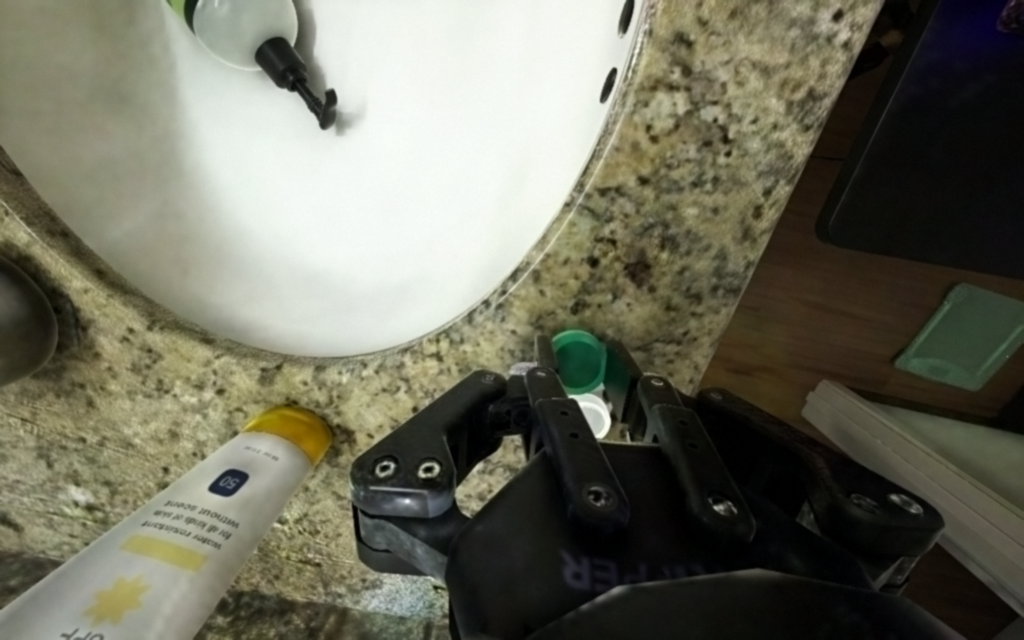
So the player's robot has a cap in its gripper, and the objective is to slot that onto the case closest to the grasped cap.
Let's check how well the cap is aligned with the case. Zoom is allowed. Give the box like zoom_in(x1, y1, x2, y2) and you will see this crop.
zoom_in(480, 260, 670, 450)
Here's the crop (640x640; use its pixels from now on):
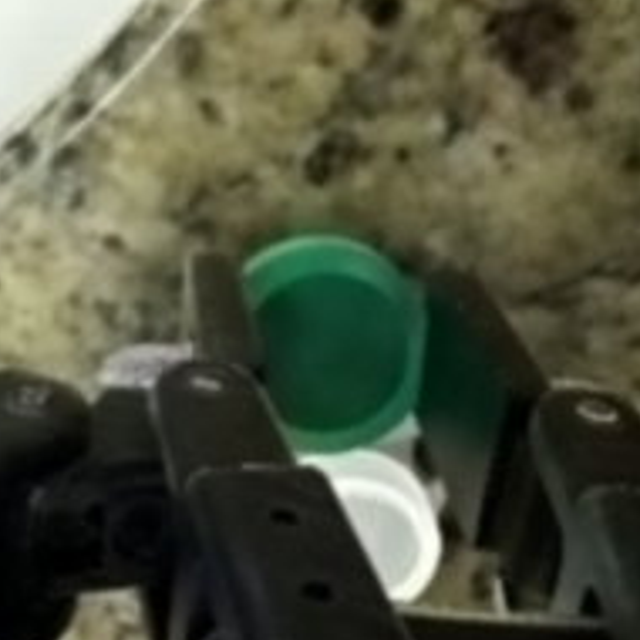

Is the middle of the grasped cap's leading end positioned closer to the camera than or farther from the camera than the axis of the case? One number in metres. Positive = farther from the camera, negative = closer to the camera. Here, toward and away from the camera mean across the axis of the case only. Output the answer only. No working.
-0.019

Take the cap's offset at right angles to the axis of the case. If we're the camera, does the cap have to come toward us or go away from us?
away from us

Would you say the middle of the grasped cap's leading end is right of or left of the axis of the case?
Left

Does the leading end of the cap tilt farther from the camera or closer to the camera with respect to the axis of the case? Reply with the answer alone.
Farther

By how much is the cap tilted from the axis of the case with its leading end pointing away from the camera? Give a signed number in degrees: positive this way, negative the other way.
11.8

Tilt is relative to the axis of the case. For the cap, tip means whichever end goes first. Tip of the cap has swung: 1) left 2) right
1

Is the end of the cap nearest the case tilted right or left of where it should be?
left
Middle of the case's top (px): (378,380)
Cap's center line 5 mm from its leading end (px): (320,345)
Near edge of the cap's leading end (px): (281,241)
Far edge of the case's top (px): (399,446)
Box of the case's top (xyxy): [296, 307, 461, 449]
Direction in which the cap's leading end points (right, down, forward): [0.01, -0.15, 0.99]
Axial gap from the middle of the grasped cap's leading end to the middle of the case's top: 0.014 m
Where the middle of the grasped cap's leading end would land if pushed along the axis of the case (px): (303,296)
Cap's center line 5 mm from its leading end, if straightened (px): (319,352)
